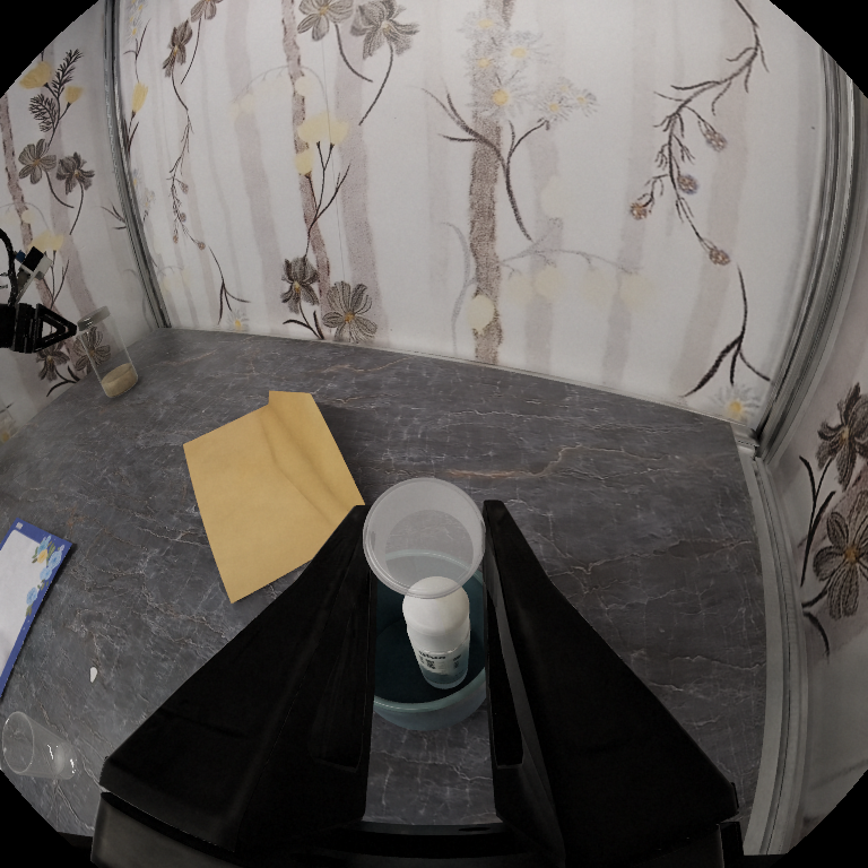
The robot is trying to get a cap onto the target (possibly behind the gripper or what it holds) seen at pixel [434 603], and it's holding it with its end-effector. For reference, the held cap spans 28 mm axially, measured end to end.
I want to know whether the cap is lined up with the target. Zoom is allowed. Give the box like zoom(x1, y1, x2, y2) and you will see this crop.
zoom(310, 440, 560, 690)
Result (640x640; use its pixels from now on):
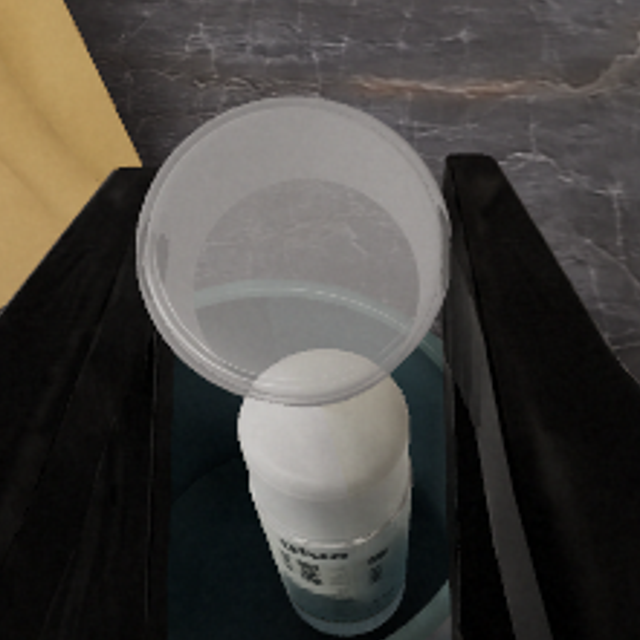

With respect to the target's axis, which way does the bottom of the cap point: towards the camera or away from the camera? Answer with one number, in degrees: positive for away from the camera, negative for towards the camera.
26

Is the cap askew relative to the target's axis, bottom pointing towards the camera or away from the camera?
Away

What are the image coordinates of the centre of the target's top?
[320, 418]

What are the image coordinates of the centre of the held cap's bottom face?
[305, 288]

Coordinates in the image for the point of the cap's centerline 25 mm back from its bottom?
[293, 249]

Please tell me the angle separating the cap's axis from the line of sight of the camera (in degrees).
8 degrees

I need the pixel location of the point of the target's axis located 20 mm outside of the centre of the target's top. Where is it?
[310, 345]

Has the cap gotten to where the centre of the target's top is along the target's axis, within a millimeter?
No

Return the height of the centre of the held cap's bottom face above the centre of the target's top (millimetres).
31.9 mm

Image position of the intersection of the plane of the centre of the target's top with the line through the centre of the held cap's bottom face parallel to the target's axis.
[321, 415]

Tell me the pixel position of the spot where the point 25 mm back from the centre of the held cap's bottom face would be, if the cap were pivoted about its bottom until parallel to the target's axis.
[286, 130]
